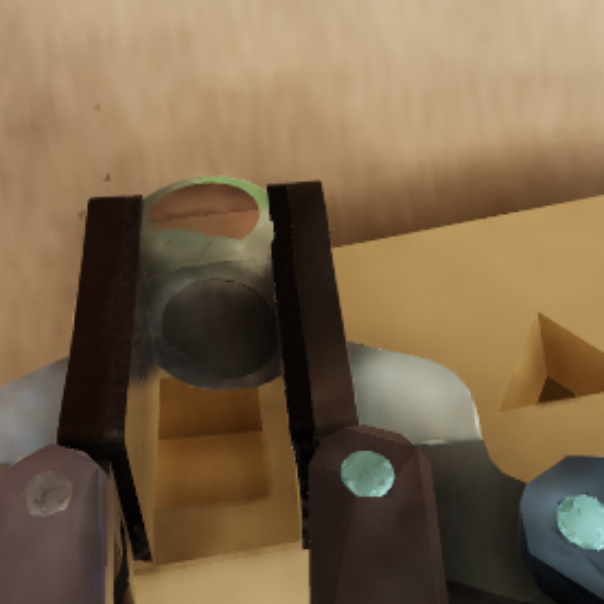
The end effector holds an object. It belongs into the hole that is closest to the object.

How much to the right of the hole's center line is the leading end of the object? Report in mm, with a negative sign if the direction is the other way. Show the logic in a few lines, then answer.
Leading end at [229, 341], hole at [180, 437]
Gap along the axis ≈ 14.4 mm
Pushed straight in, it lands at [253, 427]
Its miss has a component of 73.2 px to the right
Scale that way ≈ 7.61 px/mm
Offset = 73.2 / 7.61 = 9.6 mm
So: 9.6
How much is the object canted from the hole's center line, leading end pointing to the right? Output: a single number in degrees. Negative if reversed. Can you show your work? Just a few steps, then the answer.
Leading end at [229, 341]
10 mm back along its center line: [214, 277]
If it were straight, that would be at [212, 278]
The difference has a component of 2.0 px to the right
At about 8.08 px/mm, that's 2.0 / 8.08 = 0.2 mm
Its tail end leans asin(0.2 / 10) = 1° that way, so its leading end points to the left
So: -1
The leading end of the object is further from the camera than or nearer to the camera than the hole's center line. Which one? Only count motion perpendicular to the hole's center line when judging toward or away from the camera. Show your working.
Leading end at [229, 341], hole at [180, 437]
Gap along the axis ≈ 14.4 mm
Pushed straight in, it lands at [253, 427]
Its miss has a component of 11.5 px nearer to the camera
Scale that way ≈ 5.54 px/mm
Offset = 11.5 / 5.54 = 2.1 mm
So: Nearer
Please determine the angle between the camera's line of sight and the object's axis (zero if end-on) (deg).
51
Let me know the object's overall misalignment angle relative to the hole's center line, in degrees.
2
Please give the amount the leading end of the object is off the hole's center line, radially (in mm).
9.8
